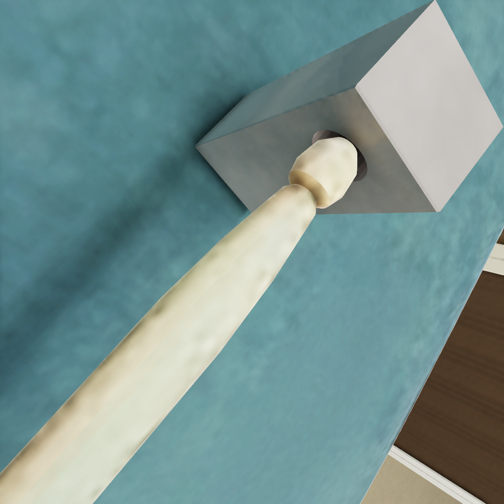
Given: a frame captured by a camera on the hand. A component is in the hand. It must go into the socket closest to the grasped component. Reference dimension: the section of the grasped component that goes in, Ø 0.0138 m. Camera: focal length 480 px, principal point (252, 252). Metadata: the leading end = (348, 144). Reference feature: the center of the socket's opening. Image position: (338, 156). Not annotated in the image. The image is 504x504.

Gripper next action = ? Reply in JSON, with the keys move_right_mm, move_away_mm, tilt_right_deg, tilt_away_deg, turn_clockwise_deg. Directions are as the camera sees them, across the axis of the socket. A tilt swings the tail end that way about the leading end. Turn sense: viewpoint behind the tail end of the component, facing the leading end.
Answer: {"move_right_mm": 0.2, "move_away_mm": 8.7, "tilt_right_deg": 0, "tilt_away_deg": 1, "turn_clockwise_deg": 0}

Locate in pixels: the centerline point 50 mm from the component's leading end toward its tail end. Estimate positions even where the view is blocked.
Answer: (210, 301)

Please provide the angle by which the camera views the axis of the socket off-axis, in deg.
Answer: 58°

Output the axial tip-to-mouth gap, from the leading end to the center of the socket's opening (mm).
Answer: 1.1 mm

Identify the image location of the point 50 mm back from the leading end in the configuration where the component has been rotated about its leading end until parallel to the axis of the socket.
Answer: (210, 301)

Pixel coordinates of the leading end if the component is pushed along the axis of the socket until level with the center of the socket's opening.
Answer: (351, 141)
